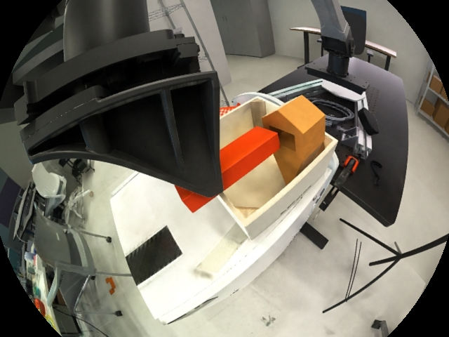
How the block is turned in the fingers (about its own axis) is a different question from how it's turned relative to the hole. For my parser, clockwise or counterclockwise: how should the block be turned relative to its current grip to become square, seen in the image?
counterclockwise
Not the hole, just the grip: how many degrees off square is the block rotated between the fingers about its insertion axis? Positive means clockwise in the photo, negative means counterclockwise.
5°
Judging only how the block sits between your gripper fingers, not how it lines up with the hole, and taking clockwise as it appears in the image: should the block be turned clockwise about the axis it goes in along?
No
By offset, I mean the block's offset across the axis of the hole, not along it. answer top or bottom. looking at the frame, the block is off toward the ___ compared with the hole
top
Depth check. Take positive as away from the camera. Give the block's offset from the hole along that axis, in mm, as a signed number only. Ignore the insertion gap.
+7.4
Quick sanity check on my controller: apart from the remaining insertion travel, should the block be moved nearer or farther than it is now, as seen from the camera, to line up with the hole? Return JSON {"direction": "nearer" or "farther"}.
{"direction": "nearer"}
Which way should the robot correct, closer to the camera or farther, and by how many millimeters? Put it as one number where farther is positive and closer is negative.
-7.4 mm
